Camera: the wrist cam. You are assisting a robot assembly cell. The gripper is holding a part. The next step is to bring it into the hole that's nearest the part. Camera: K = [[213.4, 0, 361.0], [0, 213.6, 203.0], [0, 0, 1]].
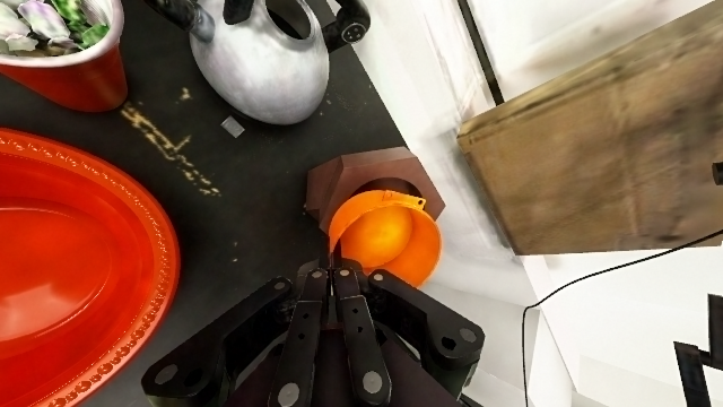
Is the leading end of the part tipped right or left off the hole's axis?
Left

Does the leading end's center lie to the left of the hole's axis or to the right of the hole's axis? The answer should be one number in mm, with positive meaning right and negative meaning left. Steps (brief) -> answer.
Leading end at (372, 231), hole at (384, 216)
Gap along the axis ≈ 26.6 mm
Pushed straight in, it lands at (367, 215)
Its miss has a component of 15.4 px left
Scale that way ≈ 0.98 px/mm
Offset = 15.4 / 0.98 = 15.7 mm
Answer: -15.7

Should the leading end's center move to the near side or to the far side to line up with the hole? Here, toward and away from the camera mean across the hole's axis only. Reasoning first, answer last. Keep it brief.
Leading end at (372, 231), hole at (384, 216)
Gap along the axis ≈ 26.6 mm
Pushed straight in, it lands at (367, 215)
Its miss has a component of 7.2 px to the near side
Scale that way ≈ 0.81 px/mm
Offset = 7.2 / 0.81 = 8.9 mm
Answer: Far side

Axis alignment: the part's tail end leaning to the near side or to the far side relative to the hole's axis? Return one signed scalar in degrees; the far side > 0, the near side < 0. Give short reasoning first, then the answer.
Leading end at (372, 231)
30 mm back along its center line: (382, 249)
If it were straight, that would be at (380, 253)
The difference has a component of 3.2 px to the near side
At about 0.95 px/mm, that's 3.2 / 0.95 = 3.4 mm
Its tail end leans asin(3.4 / 30) = 7° that way, so its leading end points to the far side
Answer: -7
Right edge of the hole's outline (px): (423, 201)
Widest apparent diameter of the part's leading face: 84 px
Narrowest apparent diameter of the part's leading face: 73 px
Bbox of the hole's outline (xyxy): [342, 177, 424, 249]
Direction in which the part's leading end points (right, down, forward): [-0.21, -0.35, 0.91]
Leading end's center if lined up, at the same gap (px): (391, 232)
